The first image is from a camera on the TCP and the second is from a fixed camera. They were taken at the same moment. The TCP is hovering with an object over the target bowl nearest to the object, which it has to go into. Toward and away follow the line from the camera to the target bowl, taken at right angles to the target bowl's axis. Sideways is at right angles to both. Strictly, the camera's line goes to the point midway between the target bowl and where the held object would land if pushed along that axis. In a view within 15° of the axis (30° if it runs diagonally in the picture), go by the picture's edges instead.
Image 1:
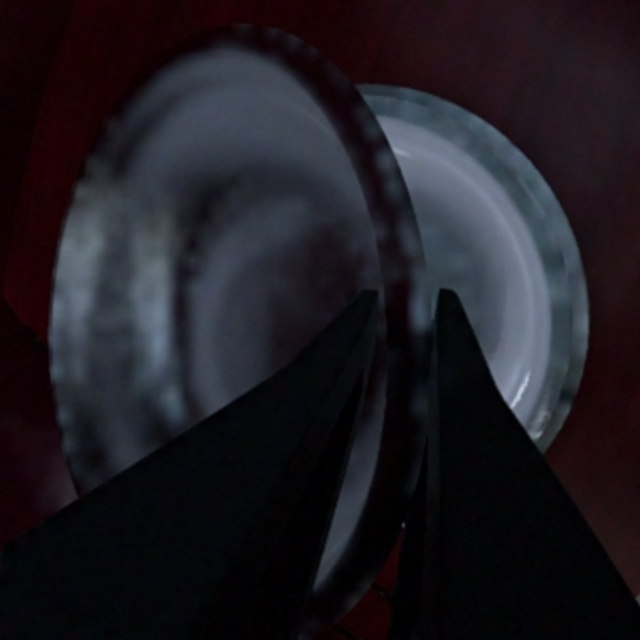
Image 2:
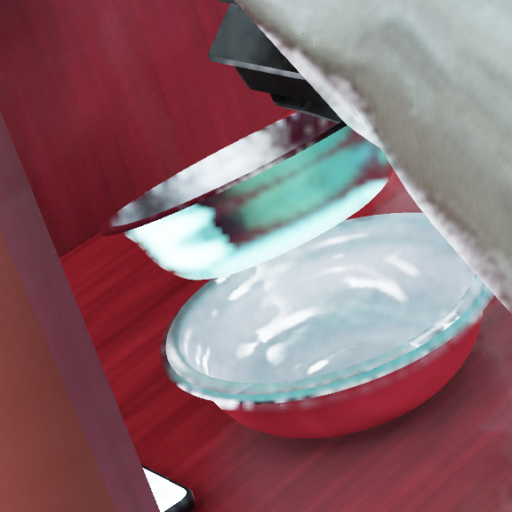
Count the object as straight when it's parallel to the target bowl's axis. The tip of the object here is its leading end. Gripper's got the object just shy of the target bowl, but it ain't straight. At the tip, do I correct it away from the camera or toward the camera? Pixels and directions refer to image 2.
Away
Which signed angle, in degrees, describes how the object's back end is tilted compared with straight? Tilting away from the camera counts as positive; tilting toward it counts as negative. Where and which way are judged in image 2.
+15.9°
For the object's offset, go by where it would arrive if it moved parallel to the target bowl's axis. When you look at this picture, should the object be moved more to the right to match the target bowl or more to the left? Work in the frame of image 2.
right
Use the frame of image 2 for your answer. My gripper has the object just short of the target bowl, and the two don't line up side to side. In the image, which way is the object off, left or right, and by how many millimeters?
Left, 6 mm
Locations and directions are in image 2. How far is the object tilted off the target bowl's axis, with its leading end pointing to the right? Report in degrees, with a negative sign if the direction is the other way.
8.1
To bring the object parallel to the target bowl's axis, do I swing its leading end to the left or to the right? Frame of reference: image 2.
Left
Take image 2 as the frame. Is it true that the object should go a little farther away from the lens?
No
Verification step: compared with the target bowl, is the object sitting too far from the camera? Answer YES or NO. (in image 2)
YES
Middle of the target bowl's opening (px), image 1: (337, 322)
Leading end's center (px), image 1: (267, 338)
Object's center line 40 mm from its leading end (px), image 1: (164, 340)
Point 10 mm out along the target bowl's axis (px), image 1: (326, 327)
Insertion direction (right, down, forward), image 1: [0.45, -0.15, 0.88]
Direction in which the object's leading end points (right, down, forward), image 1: [0.66, 0.03, 0.75]
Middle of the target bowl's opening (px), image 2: (325, 296)
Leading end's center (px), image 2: (292, 234)
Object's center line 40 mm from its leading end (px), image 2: (257, 165)
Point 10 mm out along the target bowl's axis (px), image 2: (320, 280)
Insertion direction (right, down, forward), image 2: [0.28, 0.84, 0.46]
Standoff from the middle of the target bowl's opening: 38 mm
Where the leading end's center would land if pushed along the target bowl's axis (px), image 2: (313, 296)
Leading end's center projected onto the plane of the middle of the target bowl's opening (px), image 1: (319, 318)
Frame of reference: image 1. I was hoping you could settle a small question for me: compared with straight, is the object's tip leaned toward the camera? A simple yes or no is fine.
Yes
